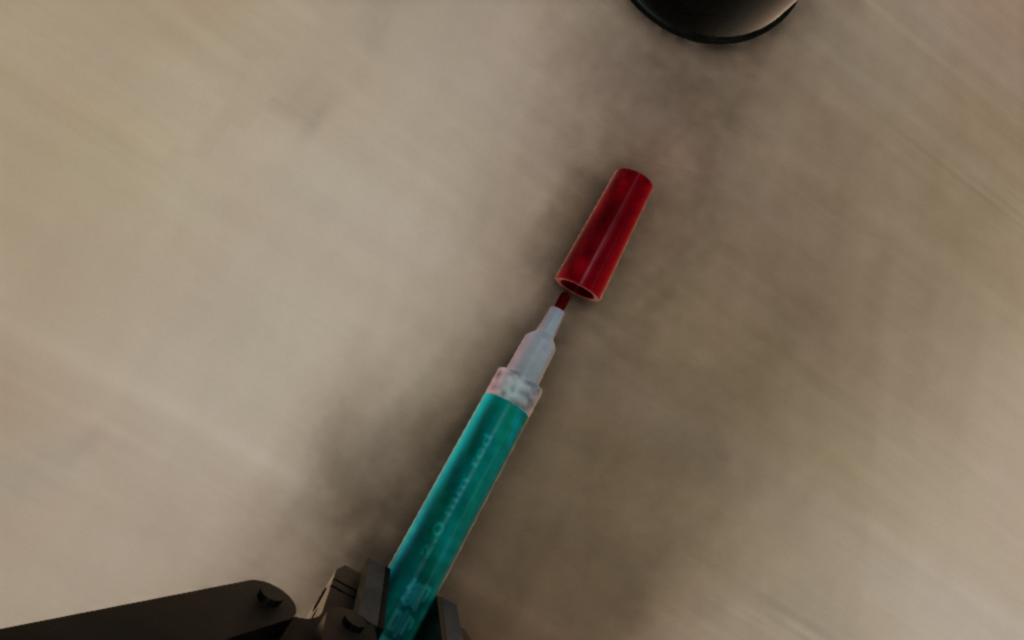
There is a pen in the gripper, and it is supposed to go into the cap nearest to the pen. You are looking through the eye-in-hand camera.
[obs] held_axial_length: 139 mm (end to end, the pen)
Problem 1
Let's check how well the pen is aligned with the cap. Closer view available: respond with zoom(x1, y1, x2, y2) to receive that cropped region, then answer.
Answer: zoom(520, 240, 630, 350)
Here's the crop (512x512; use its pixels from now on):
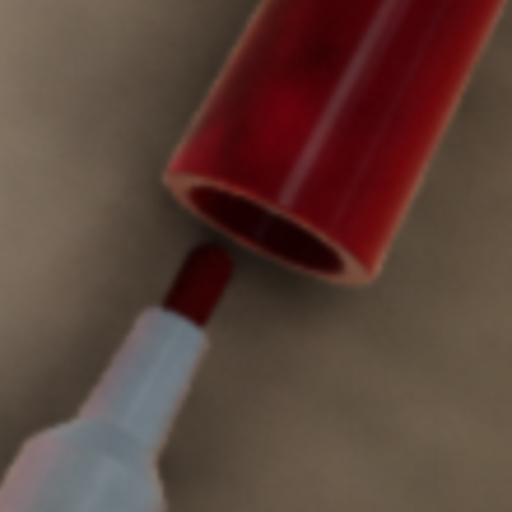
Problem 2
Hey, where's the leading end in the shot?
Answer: (218, 248)
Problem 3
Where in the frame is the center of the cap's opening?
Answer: (266, 230)
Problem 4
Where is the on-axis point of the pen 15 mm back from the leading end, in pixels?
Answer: (127, 419)
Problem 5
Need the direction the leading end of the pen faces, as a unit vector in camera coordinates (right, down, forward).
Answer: [0.46, -0.82, 0.33]
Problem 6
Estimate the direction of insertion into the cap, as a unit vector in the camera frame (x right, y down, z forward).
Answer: [0.47, -0.88, 0.12]
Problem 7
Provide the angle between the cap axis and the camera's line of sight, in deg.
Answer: 77 degrees
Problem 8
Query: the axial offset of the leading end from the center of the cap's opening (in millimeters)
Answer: 2 mm
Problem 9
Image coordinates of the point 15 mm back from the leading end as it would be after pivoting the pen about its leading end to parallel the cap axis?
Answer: (123, 429)
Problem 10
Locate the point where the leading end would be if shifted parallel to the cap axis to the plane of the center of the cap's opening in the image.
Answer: (231, 224)
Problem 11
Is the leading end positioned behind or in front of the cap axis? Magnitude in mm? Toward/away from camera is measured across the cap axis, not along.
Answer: behind, 4 mm
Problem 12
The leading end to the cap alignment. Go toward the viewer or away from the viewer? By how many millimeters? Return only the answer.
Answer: toward, 4 mm
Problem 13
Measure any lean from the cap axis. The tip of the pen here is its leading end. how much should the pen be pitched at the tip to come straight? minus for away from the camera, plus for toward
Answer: +12°
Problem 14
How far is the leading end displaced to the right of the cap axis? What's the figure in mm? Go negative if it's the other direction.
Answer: -2
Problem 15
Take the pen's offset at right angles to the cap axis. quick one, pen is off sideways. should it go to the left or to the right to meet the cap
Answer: to the right
